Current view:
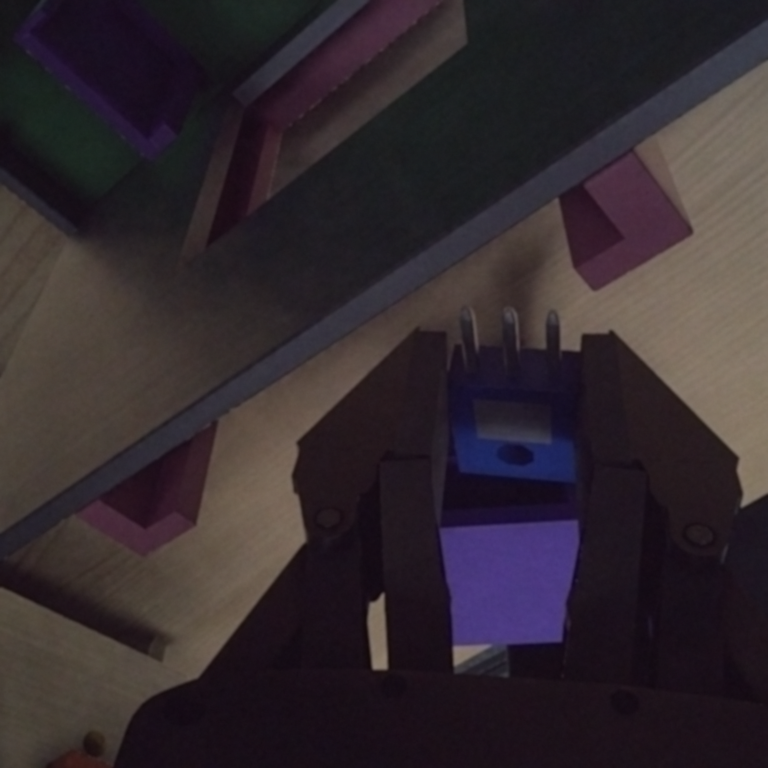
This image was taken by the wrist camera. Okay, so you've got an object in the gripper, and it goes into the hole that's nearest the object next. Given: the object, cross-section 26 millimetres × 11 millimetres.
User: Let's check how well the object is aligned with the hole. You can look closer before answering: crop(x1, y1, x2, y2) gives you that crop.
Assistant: crop(350, 220, 700, 570)
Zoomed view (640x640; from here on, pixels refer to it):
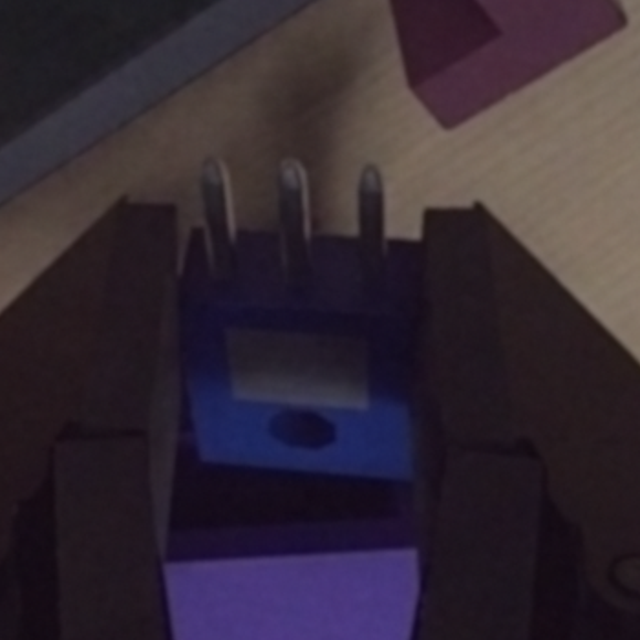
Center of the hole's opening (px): (265, 474)
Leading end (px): (310, 434)
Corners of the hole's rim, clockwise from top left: (138, 435), (385, 418), (401, 517), (140, 533)
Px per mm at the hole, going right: 8.3
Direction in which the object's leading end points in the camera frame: [0.15, 0.62, 0.77]
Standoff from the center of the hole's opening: 1.0 mm
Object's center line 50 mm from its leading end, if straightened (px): (298, 107)
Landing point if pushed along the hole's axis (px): (310, 439)
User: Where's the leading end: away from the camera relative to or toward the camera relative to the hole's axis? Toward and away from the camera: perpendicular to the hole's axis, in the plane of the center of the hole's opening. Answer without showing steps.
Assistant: Away
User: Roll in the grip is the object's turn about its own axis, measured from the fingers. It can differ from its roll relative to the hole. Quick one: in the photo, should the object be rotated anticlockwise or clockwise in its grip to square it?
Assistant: It should be rotated anticlockwise in its grip.
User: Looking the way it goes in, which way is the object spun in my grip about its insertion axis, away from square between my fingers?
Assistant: Clockwise
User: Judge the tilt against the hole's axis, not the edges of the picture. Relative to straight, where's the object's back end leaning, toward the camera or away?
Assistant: It's leaning toward the camera.
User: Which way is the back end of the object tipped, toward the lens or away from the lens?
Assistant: Toward the lens
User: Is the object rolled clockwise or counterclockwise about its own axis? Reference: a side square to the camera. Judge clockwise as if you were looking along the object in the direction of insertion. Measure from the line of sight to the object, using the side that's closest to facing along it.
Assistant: Clockwise
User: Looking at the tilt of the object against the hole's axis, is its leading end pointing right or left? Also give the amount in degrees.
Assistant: Right, 1°
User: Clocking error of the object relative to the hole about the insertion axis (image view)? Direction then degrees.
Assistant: CW 12 deg
